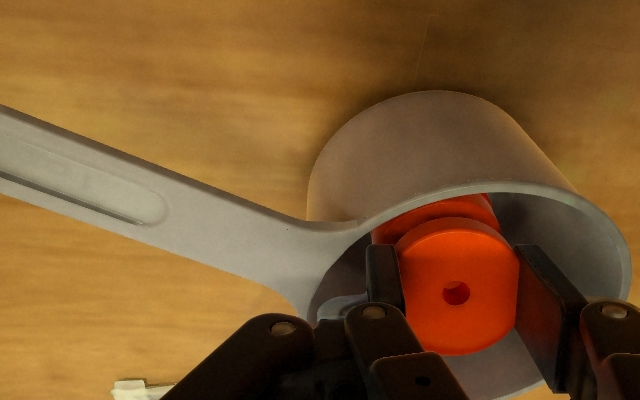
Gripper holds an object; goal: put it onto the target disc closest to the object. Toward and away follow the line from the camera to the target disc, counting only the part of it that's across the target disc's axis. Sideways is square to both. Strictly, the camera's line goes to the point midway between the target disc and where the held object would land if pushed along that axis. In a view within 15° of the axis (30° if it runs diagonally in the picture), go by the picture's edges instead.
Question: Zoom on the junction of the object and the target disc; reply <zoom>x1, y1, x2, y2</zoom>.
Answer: <zoom>330, 140, 570, 380</zoom>
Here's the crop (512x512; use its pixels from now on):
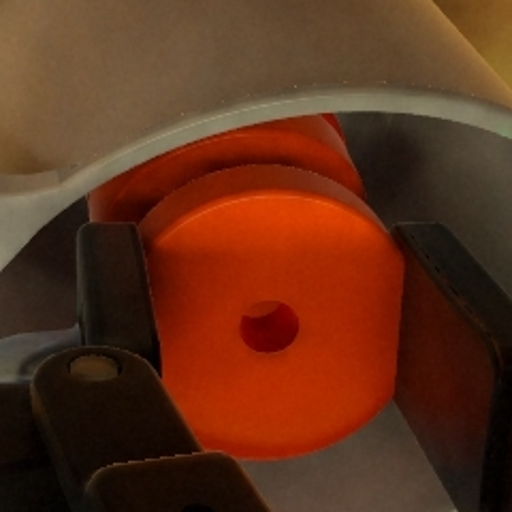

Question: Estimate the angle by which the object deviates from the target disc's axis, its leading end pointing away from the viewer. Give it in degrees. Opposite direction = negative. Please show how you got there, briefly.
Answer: Leading end at (254, 296)
10 mm back along its center line: (267, 332)
If it were straight, that would be at (274, 353)
The difference has a component of 18.2 px toward the viewer
At about 5.33 px/mm, that's 18.2 / 5.33 = 3.4 mm
Its back end leans asin(3.4 / 10) = 20° that way, so its leading end points away from the viewer
Answer: 20
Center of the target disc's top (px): (234, 240)
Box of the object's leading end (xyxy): [110, 161, 399, 421]
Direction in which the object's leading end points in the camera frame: [0.04, -0.32, 0.95]
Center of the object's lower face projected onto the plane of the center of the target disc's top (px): (235, 239)
